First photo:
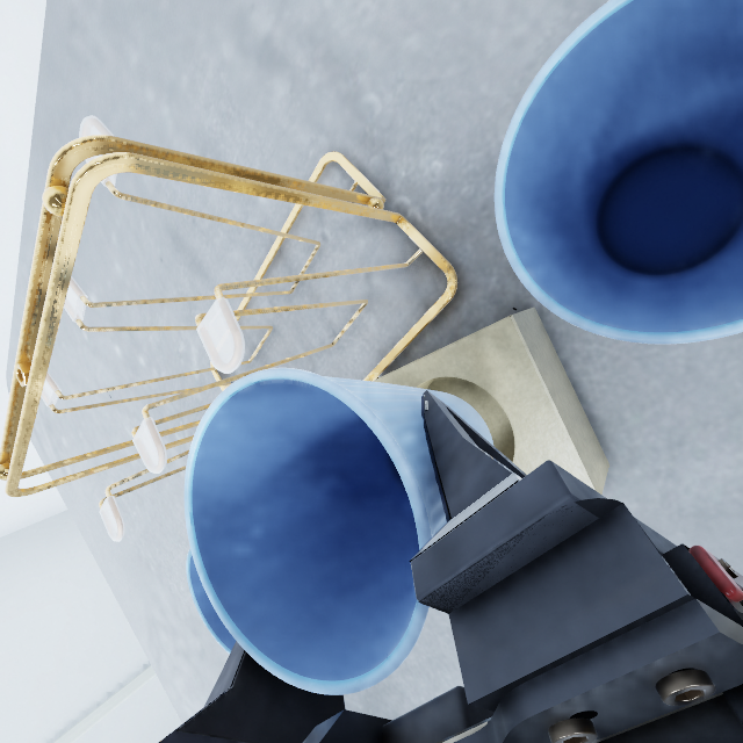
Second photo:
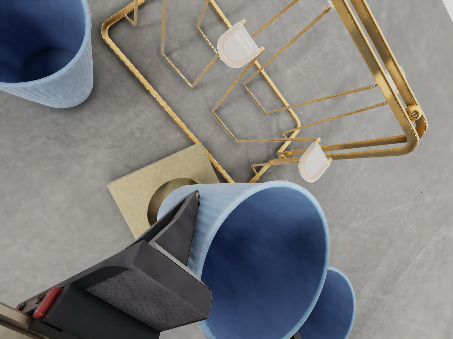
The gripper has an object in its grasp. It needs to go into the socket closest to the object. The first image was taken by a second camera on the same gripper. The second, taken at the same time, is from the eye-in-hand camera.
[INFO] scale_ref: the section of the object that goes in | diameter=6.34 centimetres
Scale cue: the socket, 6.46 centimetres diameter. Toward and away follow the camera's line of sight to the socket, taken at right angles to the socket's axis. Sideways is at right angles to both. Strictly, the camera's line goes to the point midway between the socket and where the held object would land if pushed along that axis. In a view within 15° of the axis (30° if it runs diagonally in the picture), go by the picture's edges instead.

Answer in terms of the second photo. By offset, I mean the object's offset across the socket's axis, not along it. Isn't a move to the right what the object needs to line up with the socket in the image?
No

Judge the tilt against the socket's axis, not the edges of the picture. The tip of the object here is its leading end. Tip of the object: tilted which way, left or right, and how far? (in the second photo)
10° to the left

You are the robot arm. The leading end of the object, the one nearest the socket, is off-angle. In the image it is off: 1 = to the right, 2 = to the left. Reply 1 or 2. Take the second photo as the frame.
2

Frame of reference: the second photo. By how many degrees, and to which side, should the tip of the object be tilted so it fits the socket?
10° to the right

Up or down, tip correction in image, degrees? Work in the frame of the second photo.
Down 3°

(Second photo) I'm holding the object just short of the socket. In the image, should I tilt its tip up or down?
Down

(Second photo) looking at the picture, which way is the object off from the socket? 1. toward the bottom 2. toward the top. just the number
1
